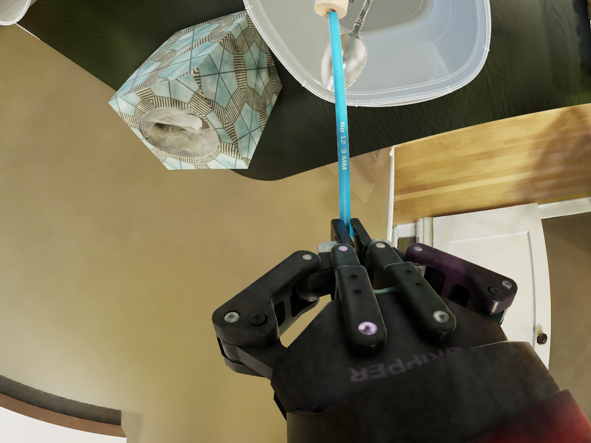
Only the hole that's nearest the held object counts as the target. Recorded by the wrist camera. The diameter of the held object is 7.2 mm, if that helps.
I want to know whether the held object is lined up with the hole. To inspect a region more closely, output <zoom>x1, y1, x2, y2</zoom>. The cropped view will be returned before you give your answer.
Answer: <zoom>290, 0, 390, 100</zoom>
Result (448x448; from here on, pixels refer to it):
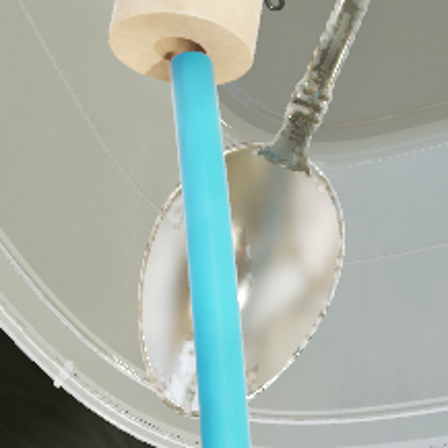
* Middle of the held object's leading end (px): (190, 60)
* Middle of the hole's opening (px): (180, 50)
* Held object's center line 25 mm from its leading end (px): (203, 179)
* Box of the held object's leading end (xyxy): [168, 48, 213, 73]
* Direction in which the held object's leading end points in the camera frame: [-0.03, -0.99, -0.12]

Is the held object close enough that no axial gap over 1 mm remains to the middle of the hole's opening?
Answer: Yes
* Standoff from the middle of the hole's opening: 0.9 mm
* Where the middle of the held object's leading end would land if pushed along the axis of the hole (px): (191, 56)

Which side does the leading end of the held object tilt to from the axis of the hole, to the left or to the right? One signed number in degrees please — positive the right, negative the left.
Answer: -12

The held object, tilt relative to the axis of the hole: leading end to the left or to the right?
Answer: Left

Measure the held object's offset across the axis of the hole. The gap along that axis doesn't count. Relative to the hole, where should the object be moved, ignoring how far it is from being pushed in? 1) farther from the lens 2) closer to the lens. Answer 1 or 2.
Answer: 2

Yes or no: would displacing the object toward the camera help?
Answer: Yes

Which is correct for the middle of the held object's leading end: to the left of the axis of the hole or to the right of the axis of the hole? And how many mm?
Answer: 2.0 mm right

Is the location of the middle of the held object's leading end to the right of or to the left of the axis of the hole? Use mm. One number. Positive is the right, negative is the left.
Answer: 2.0

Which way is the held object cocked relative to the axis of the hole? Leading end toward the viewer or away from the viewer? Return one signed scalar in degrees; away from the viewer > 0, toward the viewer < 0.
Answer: 6

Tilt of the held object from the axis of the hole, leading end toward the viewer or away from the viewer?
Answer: Away
